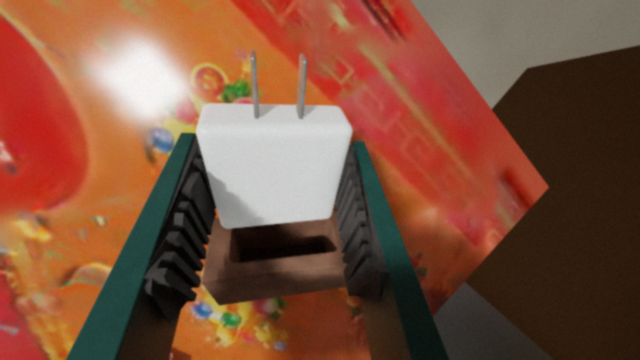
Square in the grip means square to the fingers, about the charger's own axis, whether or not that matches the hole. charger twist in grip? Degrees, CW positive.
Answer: -6°

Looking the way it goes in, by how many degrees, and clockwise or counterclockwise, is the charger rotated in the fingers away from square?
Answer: It's rotated 6° counterclockwise away from square.

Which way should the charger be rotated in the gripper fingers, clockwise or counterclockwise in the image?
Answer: Clockwise

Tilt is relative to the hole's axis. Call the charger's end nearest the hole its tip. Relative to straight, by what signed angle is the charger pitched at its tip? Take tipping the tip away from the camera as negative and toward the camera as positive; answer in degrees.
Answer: +5°

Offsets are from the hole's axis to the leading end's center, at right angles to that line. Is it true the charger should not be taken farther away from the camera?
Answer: Yes

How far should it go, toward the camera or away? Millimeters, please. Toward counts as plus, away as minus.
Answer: +8.2 mm

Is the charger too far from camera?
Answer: Yes

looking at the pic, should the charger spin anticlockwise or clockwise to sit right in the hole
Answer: clockwise

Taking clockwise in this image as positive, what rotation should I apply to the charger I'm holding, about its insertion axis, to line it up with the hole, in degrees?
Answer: +2°

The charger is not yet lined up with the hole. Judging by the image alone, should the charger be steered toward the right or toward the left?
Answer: Toward the right

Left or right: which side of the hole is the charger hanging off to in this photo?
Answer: left
